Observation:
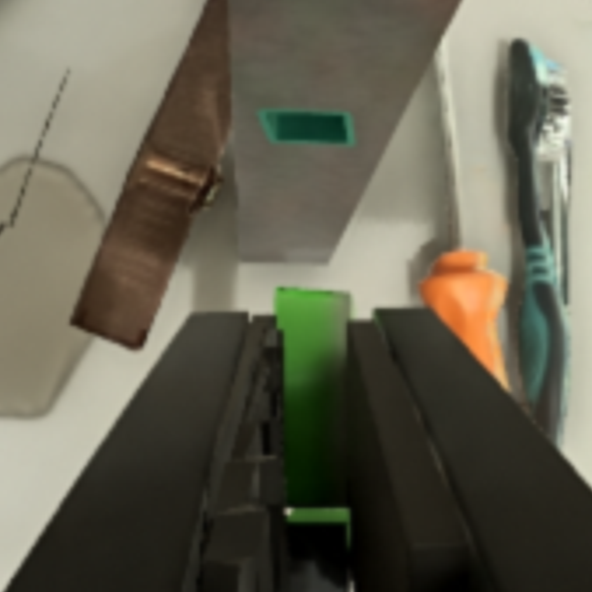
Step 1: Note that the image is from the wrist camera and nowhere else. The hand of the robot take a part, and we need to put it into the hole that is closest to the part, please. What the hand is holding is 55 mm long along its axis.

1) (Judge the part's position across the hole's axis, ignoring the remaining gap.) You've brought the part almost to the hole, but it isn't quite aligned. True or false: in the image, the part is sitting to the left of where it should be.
False

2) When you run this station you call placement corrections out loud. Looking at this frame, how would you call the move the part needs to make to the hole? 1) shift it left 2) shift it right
1

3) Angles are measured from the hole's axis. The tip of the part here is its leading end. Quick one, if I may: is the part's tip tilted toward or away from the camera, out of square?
Away

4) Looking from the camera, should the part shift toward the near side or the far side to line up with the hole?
Far side

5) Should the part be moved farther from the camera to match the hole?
Yes

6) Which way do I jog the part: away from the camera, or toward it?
away
